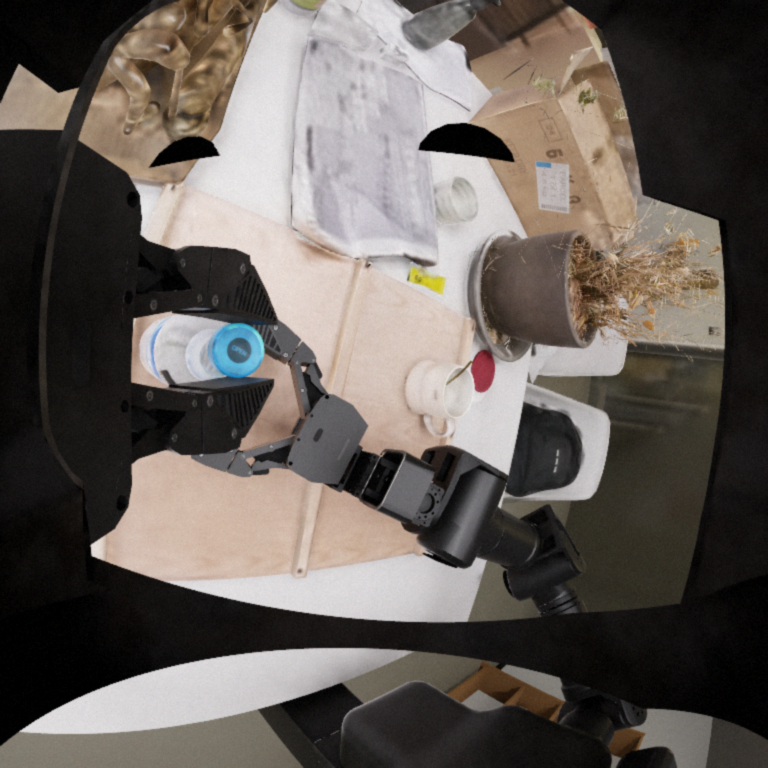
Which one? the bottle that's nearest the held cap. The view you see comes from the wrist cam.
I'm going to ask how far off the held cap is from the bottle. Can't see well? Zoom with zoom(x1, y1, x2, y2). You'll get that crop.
zoom(180, 300, 290, 410)
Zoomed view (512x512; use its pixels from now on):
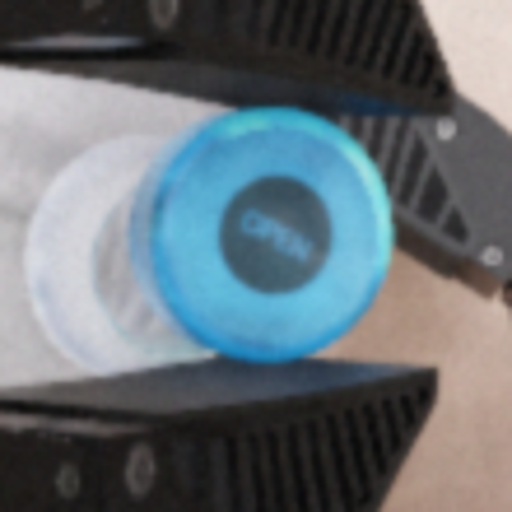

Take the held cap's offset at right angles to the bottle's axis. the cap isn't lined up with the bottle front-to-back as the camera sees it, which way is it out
back, away from the camera

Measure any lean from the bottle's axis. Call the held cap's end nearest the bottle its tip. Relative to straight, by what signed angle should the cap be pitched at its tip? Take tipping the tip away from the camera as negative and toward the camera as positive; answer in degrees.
+7°

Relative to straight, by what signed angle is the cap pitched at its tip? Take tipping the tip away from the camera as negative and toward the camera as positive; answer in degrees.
-7°

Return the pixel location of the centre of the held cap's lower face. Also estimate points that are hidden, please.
[245, 232]

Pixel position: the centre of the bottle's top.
[177, 265]

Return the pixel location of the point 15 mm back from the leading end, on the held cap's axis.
[272, 234]

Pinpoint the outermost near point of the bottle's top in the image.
[84, 253]

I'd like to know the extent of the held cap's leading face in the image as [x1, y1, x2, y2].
[127, 110, 360, 354]

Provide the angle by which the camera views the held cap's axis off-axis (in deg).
13°

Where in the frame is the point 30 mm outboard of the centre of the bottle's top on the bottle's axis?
[253, 278]

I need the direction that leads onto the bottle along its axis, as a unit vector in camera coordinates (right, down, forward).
[-0.67, -0.11, 0.73]

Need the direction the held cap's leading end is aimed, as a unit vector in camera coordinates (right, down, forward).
[-0.58, -0.10, 0.81]

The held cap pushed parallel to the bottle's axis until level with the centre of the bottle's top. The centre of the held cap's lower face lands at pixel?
[236, 231]
